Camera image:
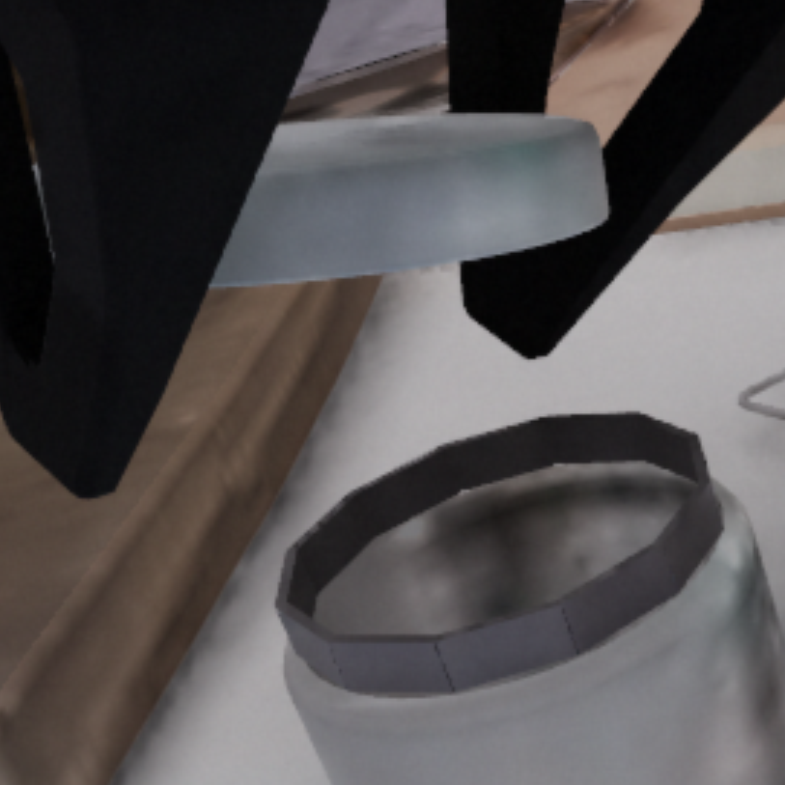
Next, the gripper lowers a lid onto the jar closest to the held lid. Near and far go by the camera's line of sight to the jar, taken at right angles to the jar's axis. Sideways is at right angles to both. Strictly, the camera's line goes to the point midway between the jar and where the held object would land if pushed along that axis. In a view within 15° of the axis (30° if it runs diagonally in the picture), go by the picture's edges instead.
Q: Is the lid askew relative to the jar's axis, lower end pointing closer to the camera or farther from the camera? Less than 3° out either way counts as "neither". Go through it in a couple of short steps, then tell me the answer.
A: If it were straight, the lid would be seen about 74° from end-on
It's seen about 82° from end-on
Its top leans 82 - 74 = 8° farther from the camera, so its lower end points closer to the camera
Answer: Closer

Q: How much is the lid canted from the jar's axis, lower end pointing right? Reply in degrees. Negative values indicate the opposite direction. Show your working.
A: Lower end at (337, 235)
10 mm back along its center line: (323, 148)
If it were straight, that would be at (305, 153)
The difference has a component of 18.7 px right
At about 9.44 px/mm, that's 18.7 / 9.44 = 2.0 mm
Its top leans asin(2.0 / 10) = 12° that way, so its lower end points left
Answer: -12
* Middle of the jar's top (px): (497, 516)
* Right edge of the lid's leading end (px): (606, 208)
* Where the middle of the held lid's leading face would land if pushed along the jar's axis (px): (449, 525)
